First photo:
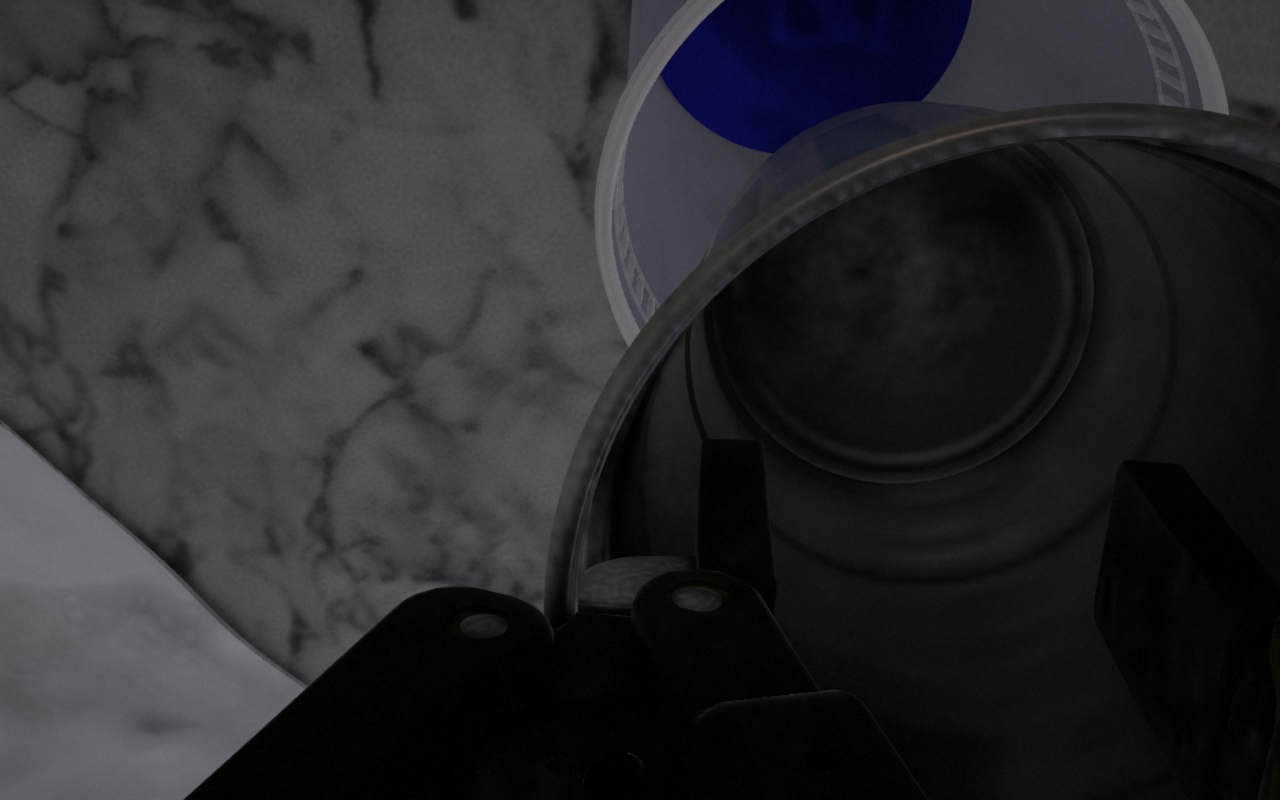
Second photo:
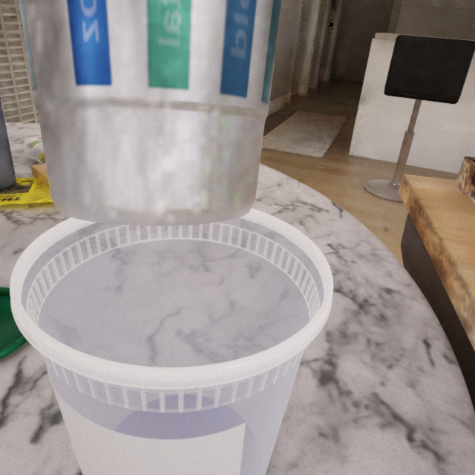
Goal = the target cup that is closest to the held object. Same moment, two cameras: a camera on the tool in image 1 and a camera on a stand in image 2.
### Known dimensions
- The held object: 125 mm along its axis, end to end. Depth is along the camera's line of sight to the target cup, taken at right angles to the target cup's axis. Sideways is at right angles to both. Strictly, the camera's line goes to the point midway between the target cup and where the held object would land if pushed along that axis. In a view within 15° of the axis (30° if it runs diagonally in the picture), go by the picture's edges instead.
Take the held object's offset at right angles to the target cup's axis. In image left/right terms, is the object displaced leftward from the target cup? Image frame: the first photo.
Yes
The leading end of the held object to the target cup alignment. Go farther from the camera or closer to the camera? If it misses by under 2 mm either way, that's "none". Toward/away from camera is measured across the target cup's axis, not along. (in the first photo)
none
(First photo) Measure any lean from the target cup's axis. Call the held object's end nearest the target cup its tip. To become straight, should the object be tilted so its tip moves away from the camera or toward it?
It should be tilted so its tip moves toward the camera.
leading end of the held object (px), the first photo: [900, 299]
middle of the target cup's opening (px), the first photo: [915, 222]
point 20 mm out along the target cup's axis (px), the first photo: [941, 275]
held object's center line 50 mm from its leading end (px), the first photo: [946, 393]
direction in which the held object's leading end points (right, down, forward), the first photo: [0.04, -0.33, 0.94]
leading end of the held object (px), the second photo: [158, 209]
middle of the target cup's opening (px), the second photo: [181, 257]
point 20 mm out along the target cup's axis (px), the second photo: [181, 209]
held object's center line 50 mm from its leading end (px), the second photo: [156, 57]
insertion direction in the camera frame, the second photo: [-0.07, 0.88, 0.48]
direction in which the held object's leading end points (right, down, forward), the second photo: [-0.03, 0.97, 0.23]
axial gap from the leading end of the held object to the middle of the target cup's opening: 20.5 mm
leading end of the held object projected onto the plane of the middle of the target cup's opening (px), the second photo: [159, 259]
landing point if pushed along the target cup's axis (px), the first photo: [876, 244]
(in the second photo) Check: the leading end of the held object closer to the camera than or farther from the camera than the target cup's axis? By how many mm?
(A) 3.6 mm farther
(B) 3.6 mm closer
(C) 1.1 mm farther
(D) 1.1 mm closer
D
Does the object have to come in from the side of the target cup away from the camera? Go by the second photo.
No
